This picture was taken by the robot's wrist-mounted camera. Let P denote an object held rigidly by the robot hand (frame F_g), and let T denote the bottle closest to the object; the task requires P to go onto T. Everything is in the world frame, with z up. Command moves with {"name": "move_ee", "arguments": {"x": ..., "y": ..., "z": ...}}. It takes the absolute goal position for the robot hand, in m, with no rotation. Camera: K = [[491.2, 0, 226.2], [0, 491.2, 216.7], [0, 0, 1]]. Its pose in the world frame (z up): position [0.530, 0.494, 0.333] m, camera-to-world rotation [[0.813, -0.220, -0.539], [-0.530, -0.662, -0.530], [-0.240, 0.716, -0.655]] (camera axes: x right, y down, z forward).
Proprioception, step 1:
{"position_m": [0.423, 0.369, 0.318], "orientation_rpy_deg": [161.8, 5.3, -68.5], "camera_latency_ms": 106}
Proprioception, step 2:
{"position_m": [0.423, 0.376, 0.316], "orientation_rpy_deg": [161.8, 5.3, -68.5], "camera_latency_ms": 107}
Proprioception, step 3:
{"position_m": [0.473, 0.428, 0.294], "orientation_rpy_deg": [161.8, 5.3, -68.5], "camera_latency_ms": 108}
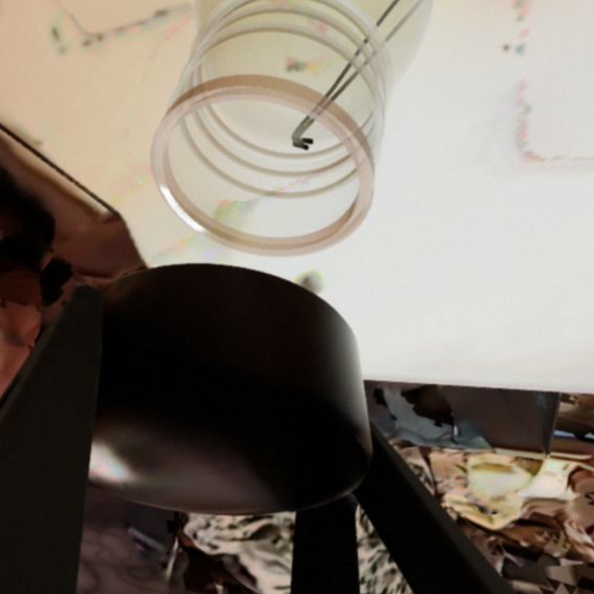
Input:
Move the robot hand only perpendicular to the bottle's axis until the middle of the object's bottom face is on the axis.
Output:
{"name": "move_ee", "arguments": {"x": 0.483, "y": 0.441, "z": 0.294}}
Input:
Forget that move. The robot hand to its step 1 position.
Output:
{"name": "move_ee", "arguments": {"x": 0.423, "y": 0.369, "z": 0.318}}
